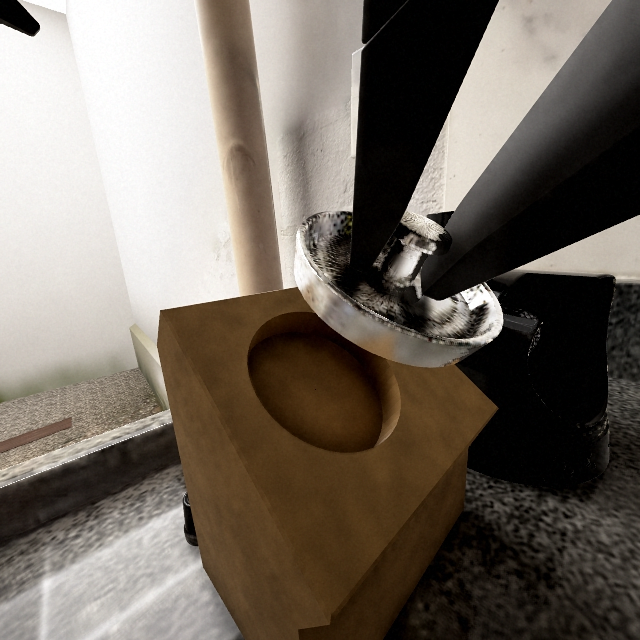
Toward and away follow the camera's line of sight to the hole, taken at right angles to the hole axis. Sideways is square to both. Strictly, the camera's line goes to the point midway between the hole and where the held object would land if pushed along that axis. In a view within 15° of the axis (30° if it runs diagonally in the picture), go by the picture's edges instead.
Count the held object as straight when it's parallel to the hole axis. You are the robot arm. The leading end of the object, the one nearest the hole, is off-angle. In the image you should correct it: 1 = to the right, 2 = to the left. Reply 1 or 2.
2
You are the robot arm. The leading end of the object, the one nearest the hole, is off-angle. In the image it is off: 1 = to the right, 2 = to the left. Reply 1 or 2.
1
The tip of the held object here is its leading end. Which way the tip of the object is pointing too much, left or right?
It points too much to the right.
